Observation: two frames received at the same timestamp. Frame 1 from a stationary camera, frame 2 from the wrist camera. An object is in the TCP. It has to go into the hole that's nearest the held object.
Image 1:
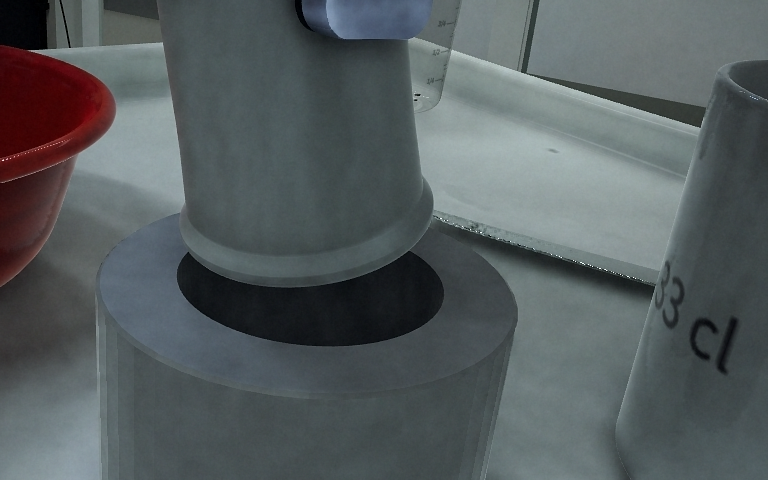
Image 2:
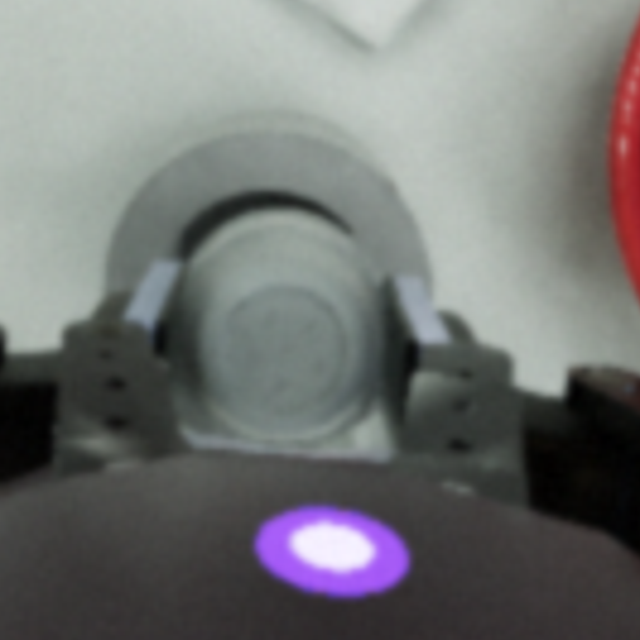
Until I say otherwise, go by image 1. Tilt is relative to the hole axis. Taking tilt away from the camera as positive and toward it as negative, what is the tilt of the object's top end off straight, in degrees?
-9°

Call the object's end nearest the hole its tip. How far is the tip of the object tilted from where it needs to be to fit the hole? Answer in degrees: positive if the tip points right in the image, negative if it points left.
+10°

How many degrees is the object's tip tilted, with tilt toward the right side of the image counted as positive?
10°

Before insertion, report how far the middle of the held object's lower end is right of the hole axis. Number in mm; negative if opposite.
-1.9

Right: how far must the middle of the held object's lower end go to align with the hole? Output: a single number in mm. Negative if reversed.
1.9

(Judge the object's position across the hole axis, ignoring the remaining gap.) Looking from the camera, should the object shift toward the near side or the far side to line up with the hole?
Near side

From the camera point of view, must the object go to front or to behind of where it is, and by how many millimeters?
To front, 3.0 mm
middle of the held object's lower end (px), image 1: (308, 215)
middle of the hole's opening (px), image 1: (312, 276)
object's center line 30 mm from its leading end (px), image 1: (289, 62)
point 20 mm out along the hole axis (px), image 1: (321, 177)
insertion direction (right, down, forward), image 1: [-0.11, 0.91, 0.40]
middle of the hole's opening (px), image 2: (266, 294)
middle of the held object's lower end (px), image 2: (280, 312)
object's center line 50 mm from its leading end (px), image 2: (282, 334)
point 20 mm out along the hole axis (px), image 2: (263, 320)
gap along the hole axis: 11.1 mm
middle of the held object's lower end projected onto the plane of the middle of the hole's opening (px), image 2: (281, 298)
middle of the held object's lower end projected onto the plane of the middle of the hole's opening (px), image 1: (303, 268)
